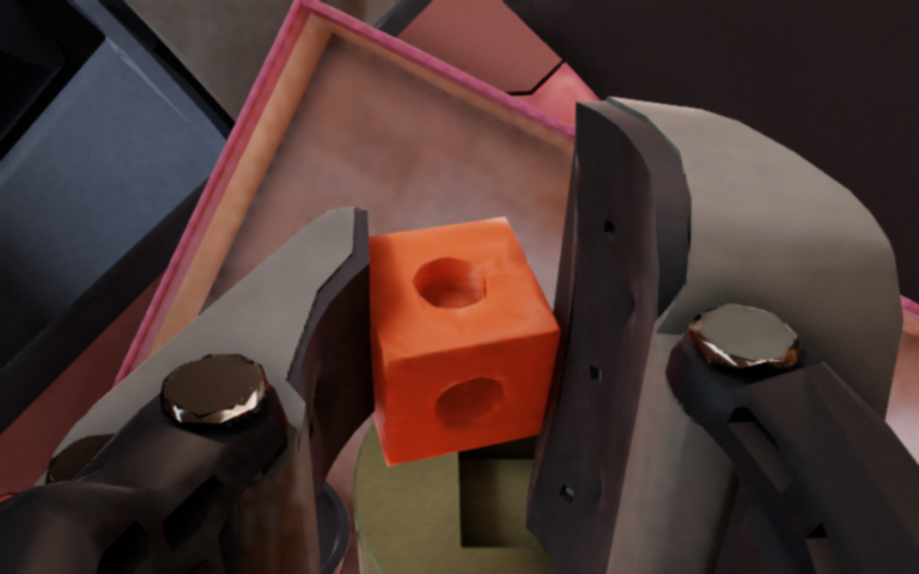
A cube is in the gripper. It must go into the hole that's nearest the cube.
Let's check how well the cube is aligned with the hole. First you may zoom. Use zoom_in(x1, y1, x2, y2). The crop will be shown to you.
zoom_in(220, 14, 780, 574)
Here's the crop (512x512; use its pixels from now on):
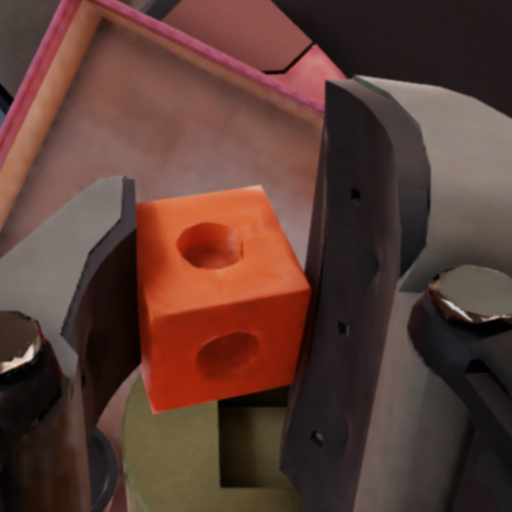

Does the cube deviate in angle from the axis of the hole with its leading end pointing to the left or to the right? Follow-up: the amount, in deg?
Left, 1°

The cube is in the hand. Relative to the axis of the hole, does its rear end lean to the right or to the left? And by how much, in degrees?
Right, 1°

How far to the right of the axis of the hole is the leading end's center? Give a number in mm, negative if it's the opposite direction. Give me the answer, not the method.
-14

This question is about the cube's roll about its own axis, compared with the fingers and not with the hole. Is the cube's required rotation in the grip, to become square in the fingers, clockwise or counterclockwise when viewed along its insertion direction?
Clockwise

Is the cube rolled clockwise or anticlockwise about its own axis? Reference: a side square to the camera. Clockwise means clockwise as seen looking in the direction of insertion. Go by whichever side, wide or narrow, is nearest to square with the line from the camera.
Anticlockwise

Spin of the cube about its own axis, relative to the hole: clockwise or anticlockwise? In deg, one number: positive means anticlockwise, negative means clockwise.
15

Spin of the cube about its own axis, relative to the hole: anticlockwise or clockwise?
Anticlockwise

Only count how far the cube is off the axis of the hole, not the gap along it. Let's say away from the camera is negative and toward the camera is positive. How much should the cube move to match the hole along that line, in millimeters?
-8 mm

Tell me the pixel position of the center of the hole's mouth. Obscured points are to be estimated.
(285, 425)

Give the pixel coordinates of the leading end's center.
(204, 343)

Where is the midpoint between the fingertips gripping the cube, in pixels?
(214, 215)

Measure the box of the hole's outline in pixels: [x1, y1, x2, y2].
[216, 370, 363, 488]

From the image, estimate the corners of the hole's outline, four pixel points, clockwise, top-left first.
(216, 370), (344, 370), (363, 487), (219, 488)

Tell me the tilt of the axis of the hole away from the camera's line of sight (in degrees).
33°

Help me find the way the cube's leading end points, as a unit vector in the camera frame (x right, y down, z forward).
[-0.06, 0.71, 0.70]

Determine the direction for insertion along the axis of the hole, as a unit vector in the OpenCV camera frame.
[-0.03, 0.70, 0.71]

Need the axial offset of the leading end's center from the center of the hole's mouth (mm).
30 mm

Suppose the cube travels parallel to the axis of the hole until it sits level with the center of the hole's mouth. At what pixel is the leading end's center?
(201, 454)
